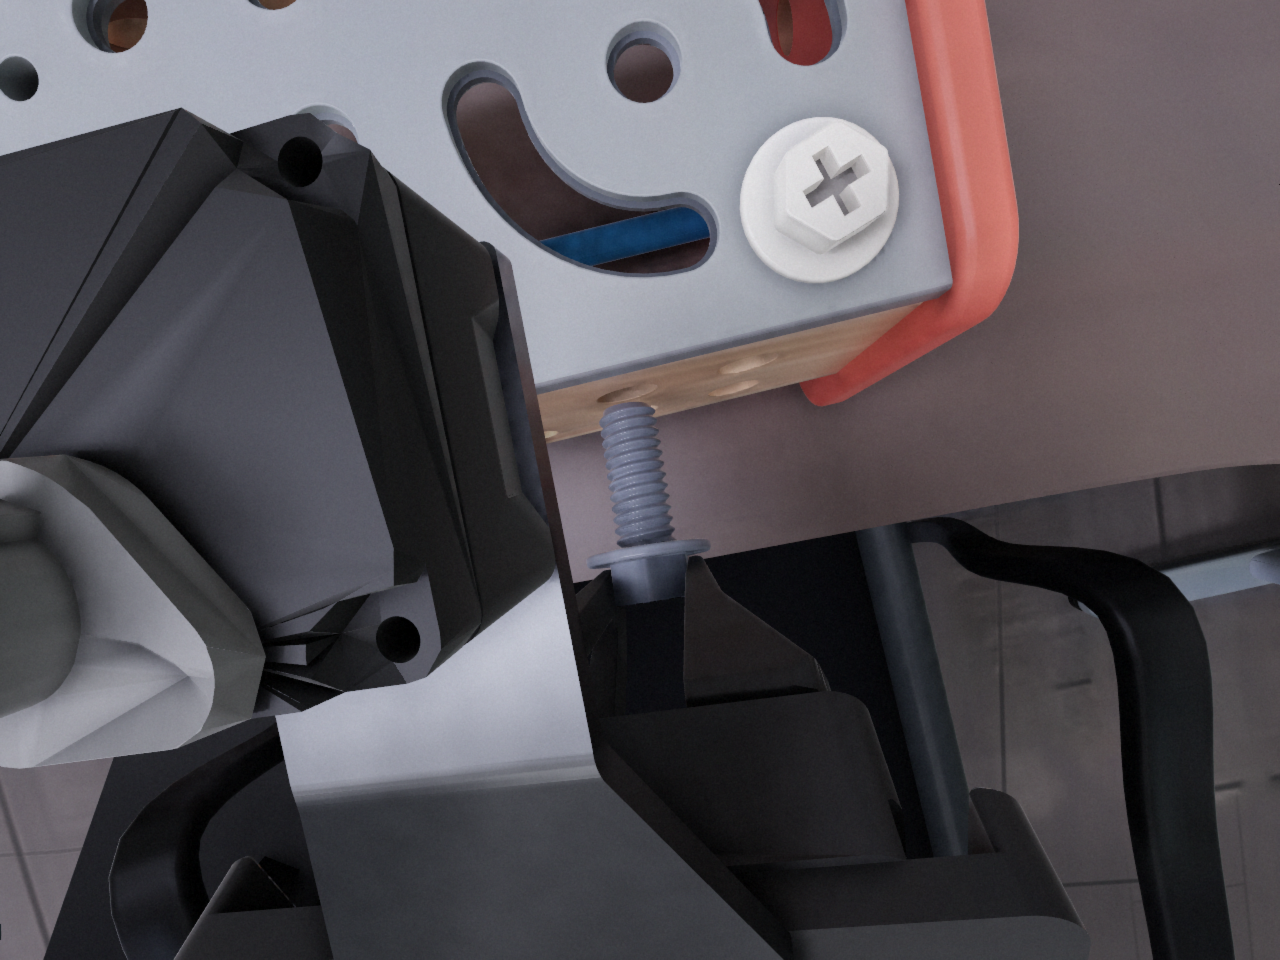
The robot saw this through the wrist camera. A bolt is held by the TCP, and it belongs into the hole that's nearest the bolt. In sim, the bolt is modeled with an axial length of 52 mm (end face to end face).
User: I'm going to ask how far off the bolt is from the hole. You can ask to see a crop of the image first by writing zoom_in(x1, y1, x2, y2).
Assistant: zoom_in(450, 320, 800, 670)
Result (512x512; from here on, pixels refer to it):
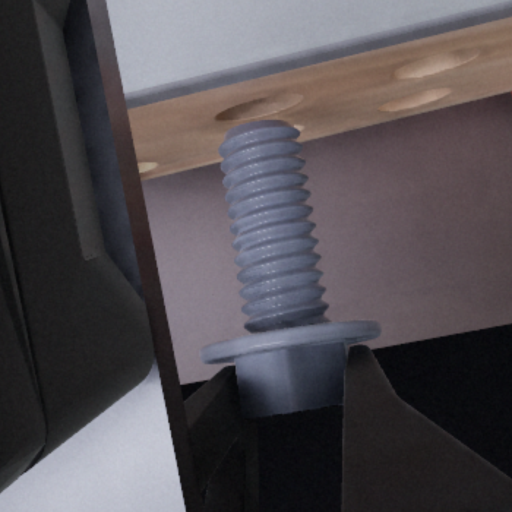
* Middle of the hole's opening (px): [258, 108]
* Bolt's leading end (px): [260, 130]
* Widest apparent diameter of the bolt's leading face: 76 px
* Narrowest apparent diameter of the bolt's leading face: 22 px
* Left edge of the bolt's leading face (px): [222, 136]
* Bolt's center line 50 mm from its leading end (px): [301, 397]
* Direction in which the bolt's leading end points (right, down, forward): [-0.15, -0.97, 0.17]
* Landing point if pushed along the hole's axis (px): [253, 105]
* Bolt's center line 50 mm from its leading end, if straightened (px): [322, 391]
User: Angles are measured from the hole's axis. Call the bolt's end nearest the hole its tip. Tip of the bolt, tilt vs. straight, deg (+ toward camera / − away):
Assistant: -7°
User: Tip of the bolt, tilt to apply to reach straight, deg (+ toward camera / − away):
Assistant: 7°
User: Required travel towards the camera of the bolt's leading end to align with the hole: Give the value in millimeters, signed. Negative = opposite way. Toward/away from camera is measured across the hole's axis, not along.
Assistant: -3.9
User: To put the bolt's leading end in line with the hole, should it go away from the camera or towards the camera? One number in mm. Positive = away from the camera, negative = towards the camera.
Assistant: 3.9
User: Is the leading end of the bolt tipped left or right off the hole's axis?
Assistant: Right
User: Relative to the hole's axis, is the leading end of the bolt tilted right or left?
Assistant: Right
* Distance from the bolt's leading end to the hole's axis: 3.9 mm
